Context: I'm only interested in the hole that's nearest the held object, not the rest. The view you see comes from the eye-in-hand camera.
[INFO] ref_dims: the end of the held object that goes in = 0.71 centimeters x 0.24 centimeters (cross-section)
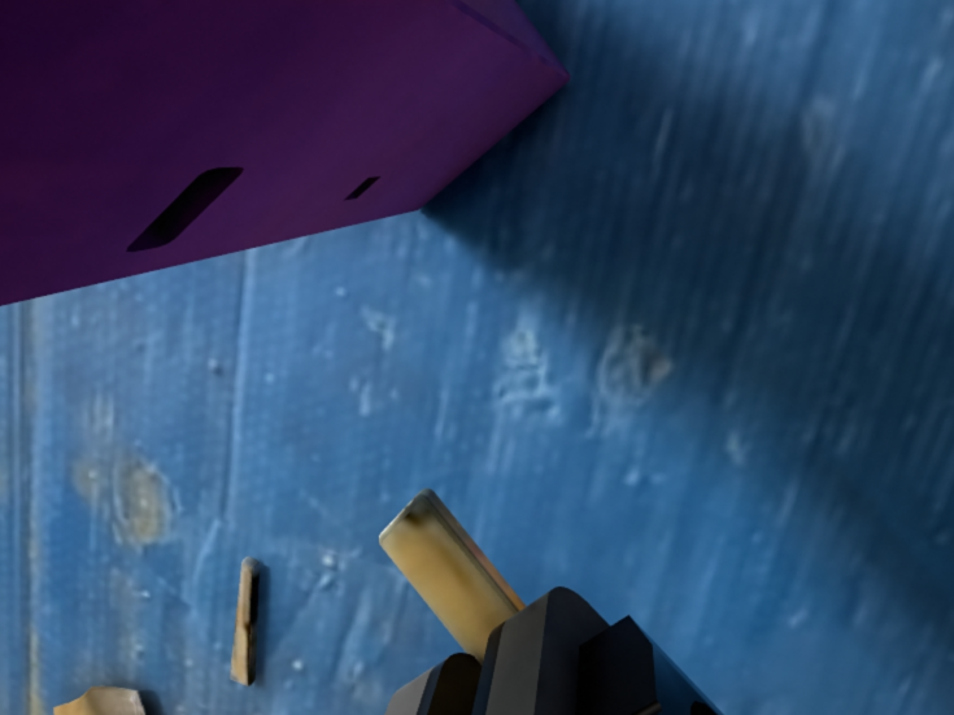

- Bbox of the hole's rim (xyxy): [120, 166, 248, 254]
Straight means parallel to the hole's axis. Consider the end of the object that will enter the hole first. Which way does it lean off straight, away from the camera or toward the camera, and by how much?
Away from the camera, 5°
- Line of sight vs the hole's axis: 73°
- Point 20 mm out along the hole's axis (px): [328, 389]
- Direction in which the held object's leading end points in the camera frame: [-0.63, -0.78, 0.02]
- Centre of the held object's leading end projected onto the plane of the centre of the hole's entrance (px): [174, 226]
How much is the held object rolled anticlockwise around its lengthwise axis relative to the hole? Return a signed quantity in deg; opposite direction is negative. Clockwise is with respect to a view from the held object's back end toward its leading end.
-2
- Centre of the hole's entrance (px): [185, 209]
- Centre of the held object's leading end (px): [399, 508]
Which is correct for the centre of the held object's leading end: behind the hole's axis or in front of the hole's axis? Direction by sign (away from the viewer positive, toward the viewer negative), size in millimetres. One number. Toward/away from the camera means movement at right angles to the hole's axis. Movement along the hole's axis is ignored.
+2
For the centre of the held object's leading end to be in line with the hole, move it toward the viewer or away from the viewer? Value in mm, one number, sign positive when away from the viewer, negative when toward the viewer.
-2
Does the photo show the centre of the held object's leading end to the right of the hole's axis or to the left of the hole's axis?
Left
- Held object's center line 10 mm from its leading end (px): [467, 592]
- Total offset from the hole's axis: 3 mm
